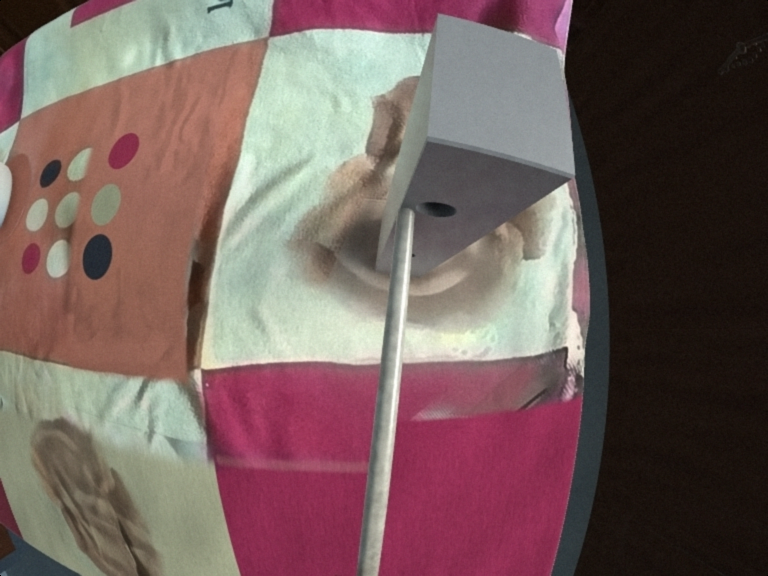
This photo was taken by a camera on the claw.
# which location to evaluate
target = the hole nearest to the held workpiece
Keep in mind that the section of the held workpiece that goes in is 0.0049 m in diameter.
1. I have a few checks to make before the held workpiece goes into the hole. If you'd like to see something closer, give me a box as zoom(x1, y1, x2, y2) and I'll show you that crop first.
zoom(340, 180, 500, 340)
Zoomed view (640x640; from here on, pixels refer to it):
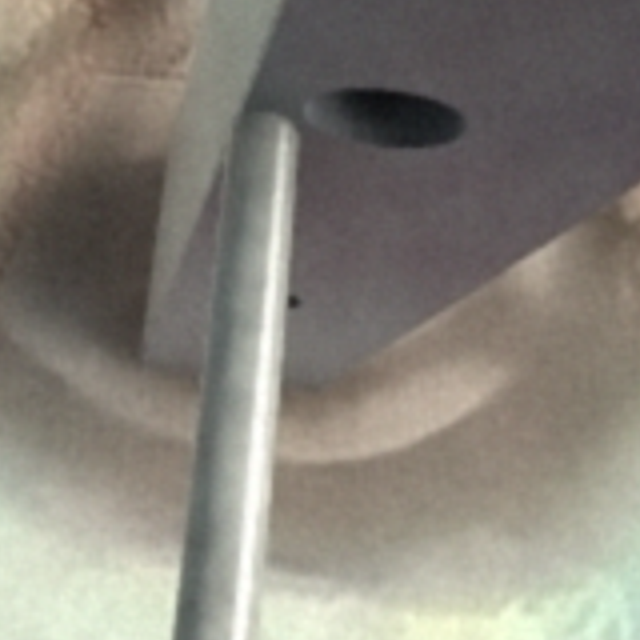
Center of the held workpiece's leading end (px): [264, 120]
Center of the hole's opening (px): [385, 119]
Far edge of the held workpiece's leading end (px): [265, 132]
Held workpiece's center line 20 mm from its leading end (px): [236, 421]
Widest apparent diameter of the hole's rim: 164 px
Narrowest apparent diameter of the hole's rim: 56 px
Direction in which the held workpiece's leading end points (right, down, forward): [0.10, -0.99, 0.09]

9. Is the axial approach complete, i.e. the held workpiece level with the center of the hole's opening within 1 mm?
Yes
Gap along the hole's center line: 0.2 mm
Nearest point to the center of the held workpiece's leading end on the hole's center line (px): [384, 122]
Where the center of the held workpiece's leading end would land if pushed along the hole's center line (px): [265, 118]

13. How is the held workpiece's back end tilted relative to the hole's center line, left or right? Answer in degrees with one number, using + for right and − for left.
2

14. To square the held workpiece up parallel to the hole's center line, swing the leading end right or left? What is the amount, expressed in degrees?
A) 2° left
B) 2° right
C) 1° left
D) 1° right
B

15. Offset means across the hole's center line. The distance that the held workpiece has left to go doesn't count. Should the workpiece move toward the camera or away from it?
toward

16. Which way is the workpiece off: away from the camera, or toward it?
away
